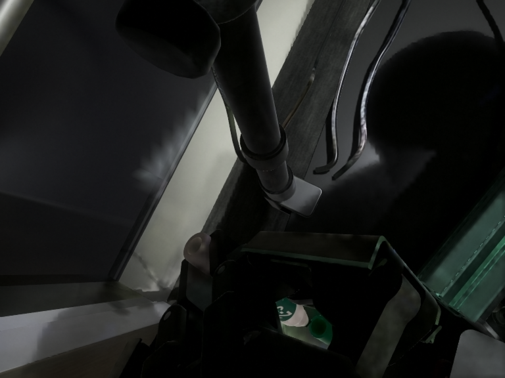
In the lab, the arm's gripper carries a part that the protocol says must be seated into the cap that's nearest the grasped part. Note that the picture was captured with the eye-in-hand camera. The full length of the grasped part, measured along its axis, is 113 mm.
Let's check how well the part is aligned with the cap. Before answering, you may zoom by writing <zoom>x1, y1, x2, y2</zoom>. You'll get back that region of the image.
<zoom>260, 260, 360, 360</zoom>
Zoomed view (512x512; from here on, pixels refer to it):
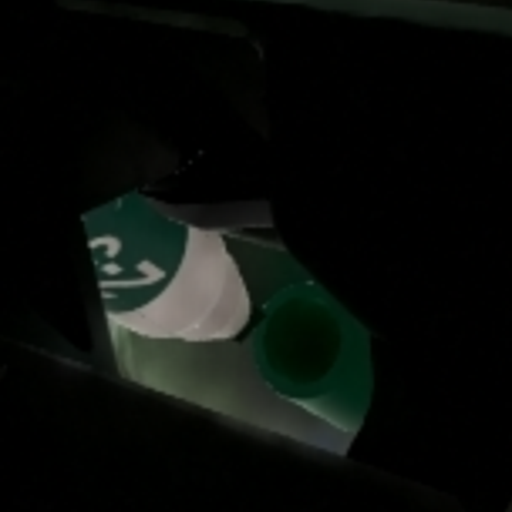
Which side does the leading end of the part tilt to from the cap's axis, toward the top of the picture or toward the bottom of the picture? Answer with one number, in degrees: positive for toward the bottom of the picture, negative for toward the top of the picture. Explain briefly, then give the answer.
Leading end at (253, 323)
30 mm back along its center line: (133, 240)
If it were straight, that would be at (131, 259)
The difference has a component of 17.3 px toward the top of the picture
At about 8.55 px/mm, that's 17.3 / 8.55 = 2.0 mm
Its tail end leans asin(2.0 / 30) = 4° that way, so its leading end points toward the bottom of the picture
Answer: 4
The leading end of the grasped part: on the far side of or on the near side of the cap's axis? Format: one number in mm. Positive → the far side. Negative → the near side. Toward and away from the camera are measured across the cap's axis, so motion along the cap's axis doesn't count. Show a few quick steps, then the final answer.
Leading end at (253, 323), cap at (301, 339)
Gap along the axis ≈ 29.0 mm
Pushed straight in, it lands at (354, 376)
Its miss has a component of 62.7 px to the near side
Scale that way ≈ 6.46 px/mm
Offset = 62.7 / 6.46 = 9.7 mm
Answer: -9.7
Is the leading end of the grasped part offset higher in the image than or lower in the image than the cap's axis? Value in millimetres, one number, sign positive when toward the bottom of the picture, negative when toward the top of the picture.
1.1
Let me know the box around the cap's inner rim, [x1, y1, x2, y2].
[263, 296, 340, 384]
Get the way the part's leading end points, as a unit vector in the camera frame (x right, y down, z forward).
[0.58, 0.56, 0.60]
